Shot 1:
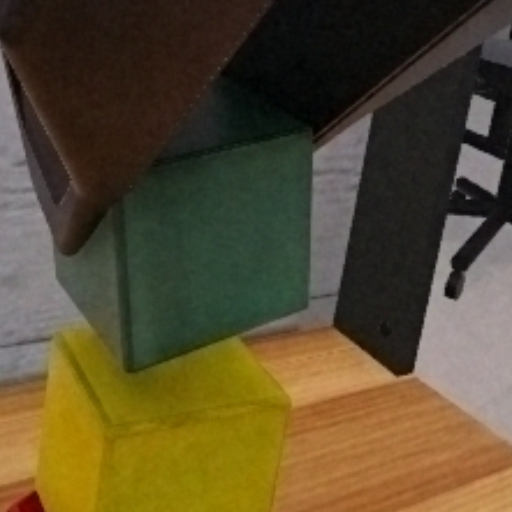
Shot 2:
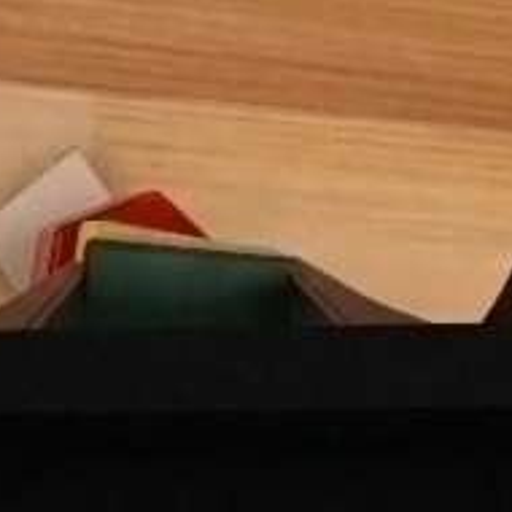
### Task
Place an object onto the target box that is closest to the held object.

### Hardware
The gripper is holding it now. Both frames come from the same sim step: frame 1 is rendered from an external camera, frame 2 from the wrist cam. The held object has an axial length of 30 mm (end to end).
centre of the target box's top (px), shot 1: (172, 361)
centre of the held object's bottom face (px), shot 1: (181, 295)
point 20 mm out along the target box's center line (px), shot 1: (190, 242)
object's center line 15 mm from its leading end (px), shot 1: (178, 208)
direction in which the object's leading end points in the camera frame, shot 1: [-0.05, 0.93, 0.36]
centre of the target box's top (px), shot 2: (168, 332)
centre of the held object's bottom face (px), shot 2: (181, 341)
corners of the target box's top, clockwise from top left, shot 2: (102, 220), (261, 251), (239, 452), (65, 423)
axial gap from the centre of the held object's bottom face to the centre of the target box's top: 11 mm
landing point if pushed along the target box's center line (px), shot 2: (167, 334)
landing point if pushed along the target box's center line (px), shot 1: (171, 362)
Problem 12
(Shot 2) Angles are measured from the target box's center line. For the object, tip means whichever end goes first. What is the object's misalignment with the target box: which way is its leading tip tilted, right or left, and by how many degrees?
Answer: Right, 12 degrees
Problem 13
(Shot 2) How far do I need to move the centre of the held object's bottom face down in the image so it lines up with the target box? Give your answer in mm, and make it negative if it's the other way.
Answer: 0
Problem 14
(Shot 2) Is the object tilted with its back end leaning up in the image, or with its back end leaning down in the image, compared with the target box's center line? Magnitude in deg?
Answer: 1 degree down
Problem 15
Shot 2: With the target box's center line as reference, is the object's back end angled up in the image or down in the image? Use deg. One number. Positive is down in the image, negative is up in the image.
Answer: 1
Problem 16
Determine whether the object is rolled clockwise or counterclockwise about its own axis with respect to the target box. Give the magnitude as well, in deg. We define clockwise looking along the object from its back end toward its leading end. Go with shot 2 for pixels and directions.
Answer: 5 degrees counterclockwise
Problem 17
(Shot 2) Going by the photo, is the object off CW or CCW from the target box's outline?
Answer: It's off 5° CCW.
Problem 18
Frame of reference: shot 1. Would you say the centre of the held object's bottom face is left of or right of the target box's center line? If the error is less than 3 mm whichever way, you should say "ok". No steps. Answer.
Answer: ok
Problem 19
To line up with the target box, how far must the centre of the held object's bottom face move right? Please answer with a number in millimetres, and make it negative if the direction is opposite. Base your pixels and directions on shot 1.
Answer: 0
